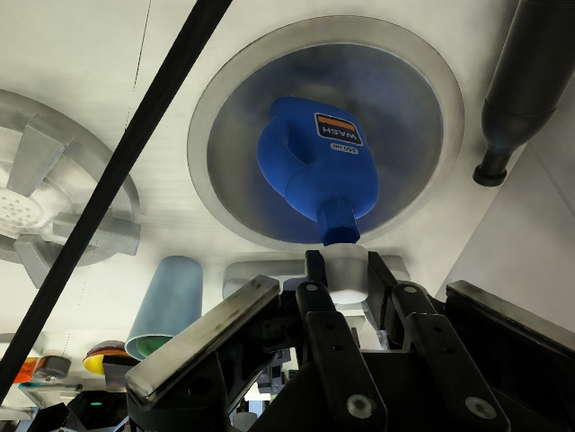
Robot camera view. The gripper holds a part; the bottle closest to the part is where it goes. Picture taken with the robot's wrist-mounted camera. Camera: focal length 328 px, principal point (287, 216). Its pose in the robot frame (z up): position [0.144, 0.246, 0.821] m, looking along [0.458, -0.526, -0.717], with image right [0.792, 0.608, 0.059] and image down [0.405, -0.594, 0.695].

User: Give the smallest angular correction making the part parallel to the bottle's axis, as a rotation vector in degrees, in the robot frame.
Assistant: [-15, -5, 0]

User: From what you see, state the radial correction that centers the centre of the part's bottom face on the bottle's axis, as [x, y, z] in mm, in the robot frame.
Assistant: [-5.4, 5.2, 0.0]

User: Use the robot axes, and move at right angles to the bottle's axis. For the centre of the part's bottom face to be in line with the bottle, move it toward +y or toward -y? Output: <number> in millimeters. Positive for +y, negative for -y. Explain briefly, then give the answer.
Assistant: Move to the right ≈ 0.8 mm, along [0.61, 0.79, 0.00]
Move further from the camera ≈ -7.5 mm, along [0.79, -0.61, 0.00]
y: 0.8 × 0.79 + -7.5 × -0.61 = 5.2 mm
Answer: 5.2

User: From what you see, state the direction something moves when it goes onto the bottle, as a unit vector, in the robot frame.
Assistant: [0.00, 0.00, -1.00]

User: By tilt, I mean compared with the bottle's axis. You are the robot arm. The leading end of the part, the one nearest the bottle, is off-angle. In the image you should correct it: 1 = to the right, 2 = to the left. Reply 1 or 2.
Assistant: 2

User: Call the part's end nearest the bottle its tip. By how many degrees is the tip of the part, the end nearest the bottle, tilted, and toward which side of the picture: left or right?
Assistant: 9° to the right

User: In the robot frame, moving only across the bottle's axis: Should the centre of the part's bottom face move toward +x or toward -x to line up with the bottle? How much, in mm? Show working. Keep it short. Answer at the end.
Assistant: Move to the right ≈ 0.8 mm, along [0.61, 0.79, 0.00]
Move further from the camera ≈ -7.5 mm, along [0.79, -0.61, 0.00]
x: 0.8 × 0.61 + -7.5 × 0.79 = -5.4 mm
Answer: -x, 5.4 mm

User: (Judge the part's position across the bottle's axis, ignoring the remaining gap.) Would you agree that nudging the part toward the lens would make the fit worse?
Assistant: No

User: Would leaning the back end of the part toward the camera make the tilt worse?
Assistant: No
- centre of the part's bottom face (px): (342, 253)
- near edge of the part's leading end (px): (338, 242)
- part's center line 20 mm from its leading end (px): (344, 292)
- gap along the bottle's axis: 3.9 mm
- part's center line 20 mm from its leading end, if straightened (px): (350, 287)
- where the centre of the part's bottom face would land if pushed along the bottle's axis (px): (341, 247)
